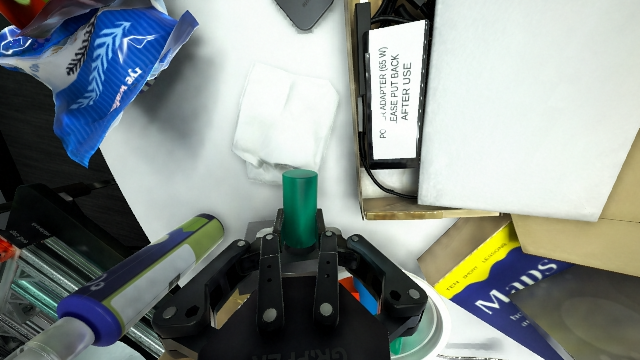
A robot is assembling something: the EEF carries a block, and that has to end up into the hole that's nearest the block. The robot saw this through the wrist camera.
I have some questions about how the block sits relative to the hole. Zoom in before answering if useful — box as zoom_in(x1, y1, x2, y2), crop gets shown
zoom_in(220, 140, 340, 260)
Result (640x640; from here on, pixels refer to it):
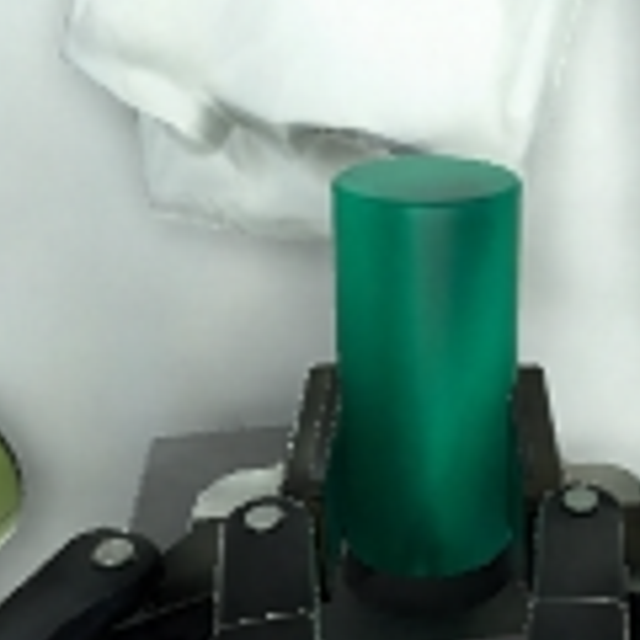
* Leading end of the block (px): (429, 526)
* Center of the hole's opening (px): (428, 559)
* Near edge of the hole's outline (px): (429, 618)
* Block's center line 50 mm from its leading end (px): (427, 270)
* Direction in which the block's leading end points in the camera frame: [-0.02, 0.96, 0.29]
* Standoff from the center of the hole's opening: 7.0 mm
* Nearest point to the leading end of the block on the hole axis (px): (428, 527)
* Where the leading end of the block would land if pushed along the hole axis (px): (429, 559)
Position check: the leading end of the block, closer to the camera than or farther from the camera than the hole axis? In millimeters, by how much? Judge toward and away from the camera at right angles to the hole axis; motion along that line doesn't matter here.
Farther, 0.1 mm
